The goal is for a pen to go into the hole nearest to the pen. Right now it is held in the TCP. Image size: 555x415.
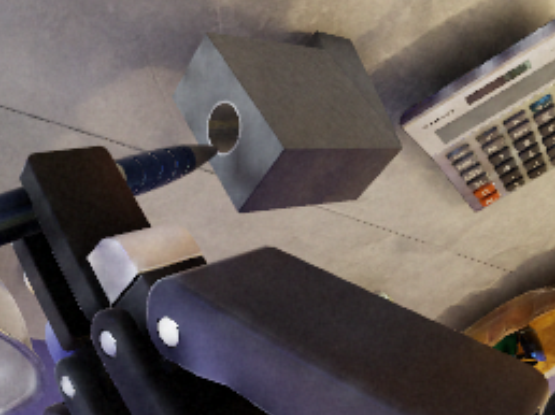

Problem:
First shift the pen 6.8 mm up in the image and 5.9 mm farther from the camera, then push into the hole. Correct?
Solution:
Not yet. Tilt the pen's back end 9.7° up in the image and 14.4° farther from the camera, pivoting on its leading end. Then make that move, and push it straight in.
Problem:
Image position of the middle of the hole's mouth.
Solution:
(223, 128)
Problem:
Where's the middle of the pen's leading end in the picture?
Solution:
(214, 150)
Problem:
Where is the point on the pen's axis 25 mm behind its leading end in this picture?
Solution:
(158, 167)
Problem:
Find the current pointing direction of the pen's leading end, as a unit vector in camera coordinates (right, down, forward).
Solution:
[0.57, -0.27, 0.78]
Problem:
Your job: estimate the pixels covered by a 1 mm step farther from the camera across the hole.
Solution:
1.9
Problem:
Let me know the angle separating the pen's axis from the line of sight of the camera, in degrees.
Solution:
39.8
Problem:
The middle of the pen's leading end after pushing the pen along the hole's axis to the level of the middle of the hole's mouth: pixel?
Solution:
(235, 149)
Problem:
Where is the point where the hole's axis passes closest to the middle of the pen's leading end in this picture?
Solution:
(202, 128)
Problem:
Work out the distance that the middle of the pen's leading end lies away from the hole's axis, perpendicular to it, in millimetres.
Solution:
9.0
